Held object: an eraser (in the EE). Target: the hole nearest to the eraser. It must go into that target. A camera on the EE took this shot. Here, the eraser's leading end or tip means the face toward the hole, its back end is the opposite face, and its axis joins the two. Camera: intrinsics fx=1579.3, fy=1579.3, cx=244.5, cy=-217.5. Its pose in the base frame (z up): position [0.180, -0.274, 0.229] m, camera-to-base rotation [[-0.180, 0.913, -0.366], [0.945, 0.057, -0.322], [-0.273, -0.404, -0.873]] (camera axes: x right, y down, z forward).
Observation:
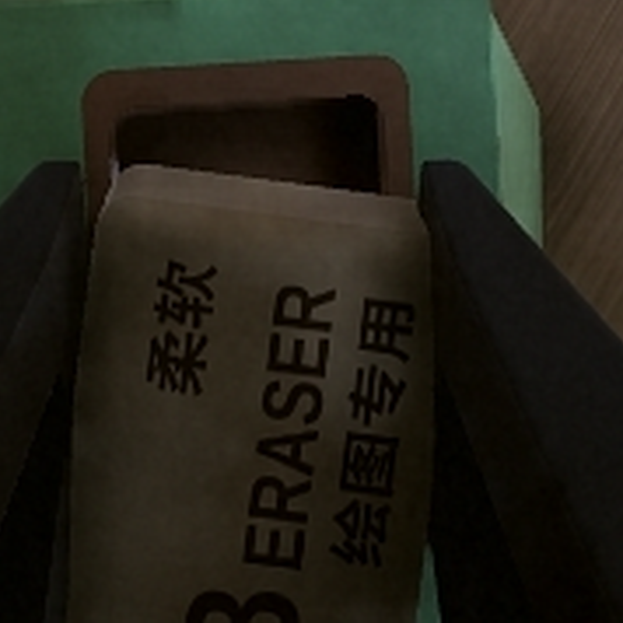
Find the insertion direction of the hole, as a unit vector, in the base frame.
[-0.36, -0.34, -0.87]
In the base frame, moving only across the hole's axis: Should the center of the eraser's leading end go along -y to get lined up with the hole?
no
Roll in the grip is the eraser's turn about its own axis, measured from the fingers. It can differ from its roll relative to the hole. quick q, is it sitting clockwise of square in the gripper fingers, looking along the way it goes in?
yes
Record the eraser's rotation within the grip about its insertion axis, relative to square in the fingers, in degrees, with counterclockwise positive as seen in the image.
-8°
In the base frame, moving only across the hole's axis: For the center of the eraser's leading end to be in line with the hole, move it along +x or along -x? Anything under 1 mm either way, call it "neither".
neither
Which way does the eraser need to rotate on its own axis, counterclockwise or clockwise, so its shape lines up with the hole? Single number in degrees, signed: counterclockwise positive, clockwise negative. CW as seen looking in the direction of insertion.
10
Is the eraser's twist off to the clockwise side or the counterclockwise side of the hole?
clockwise
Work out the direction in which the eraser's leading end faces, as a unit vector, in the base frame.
[-0.33, -0.31, -0.89]
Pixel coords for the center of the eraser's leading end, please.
x=246, y=435
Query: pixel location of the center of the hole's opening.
x=257, y=315
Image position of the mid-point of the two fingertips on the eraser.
x=250, y=226
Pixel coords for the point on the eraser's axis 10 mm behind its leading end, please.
x=245, y=490
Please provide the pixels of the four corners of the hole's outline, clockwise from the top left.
x=107, y=110, x=383, y=93, x=407, y=519, x=131, y=537
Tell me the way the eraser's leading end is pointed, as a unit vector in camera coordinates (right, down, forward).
[0.01, 0.04, 1.00]
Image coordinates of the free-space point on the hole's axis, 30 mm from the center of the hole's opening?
x=269, y=448
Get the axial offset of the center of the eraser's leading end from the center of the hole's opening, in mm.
29 mm
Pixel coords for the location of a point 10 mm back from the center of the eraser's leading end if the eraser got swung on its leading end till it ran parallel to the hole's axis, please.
x=249, y=494
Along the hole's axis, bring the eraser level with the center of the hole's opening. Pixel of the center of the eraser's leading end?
x=239, y=310
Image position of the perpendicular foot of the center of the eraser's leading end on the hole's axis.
x=268, y=440
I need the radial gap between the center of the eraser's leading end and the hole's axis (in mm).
2 mm
